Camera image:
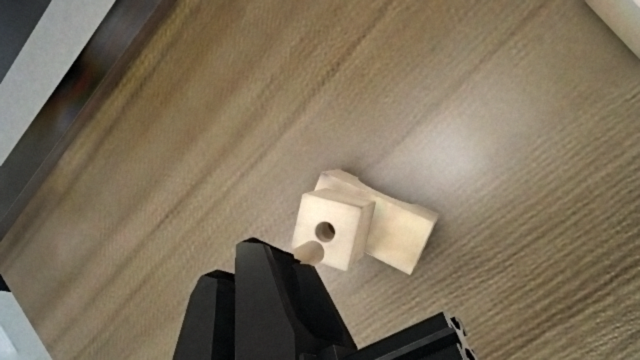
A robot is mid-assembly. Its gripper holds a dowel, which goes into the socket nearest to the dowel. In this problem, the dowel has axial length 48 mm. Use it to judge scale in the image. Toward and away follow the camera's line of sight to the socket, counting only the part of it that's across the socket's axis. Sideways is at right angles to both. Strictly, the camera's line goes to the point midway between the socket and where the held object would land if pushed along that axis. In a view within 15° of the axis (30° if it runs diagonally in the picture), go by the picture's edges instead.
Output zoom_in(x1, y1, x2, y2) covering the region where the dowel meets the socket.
zoom_in(280, 190, 380, 290)
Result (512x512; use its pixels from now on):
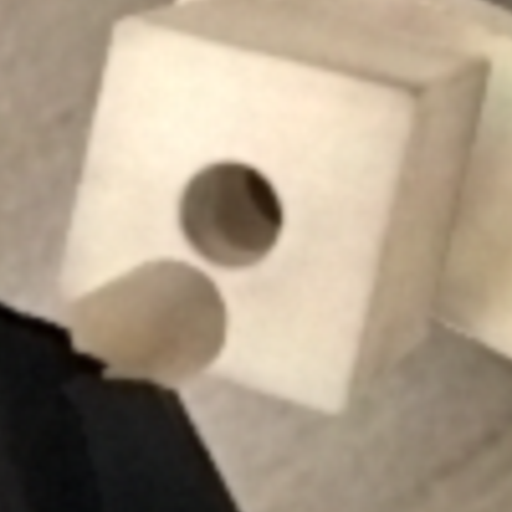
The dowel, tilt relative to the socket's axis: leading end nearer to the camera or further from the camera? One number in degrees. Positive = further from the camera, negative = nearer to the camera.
0
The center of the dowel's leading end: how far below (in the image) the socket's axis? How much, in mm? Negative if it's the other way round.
+4.8
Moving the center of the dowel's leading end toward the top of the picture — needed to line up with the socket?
yes
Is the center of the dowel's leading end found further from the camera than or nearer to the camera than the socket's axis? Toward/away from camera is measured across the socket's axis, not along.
nearer
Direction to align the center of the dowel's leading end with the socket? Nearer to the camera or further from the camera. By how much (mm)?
3.6 mm further
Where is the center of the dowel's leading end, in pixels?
[172, 317]
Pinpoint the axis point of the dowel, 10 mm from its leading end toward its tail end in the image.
[120, 348]
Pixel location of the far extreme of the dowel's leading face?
[124, 344]
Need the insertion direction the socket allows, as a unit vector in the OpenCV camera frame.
[0.35, -0.07, 0.93]
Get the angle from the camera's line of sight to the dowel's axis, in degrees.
26
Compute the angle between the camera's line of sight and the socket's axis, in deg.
23
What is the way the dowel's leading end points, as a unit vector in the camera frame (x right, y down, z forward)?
[0.36, -0.07, 0.93]
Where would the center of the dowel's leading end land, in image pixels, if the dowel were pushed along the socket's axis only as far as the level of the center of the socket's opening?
[288, 244]
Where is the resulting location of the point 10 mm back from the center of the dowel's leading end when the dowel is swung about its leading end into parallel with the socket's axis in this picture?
[121, 348]
